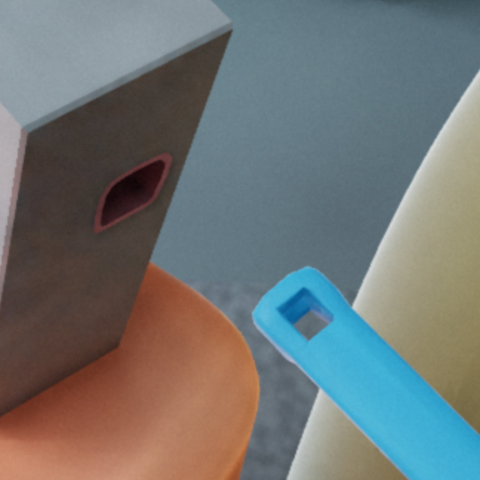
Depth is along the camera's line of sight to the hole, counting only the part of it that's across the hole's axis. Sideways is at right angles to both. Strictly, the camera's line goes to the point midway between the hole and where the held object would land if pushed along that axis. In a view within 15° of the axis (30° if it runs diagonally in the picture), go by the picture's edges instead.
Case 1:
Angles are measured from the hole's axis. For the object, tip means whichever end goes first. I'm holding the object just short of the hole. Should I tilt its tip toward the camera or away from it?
Toward the camera.

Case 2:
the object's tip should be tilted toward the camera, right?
yes

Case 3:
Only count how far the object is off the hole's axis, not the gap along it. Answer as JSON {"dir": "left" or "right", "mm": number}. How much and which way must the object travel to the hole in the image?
{"dir": "left", "mm": 4.7}

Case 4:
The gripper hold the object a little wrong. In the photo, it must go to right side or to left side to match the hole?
Left side

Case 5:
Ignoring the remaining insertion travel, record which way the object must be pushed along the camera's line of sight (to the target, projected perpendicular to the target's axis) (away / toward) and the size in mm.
Away, 10.6 mm
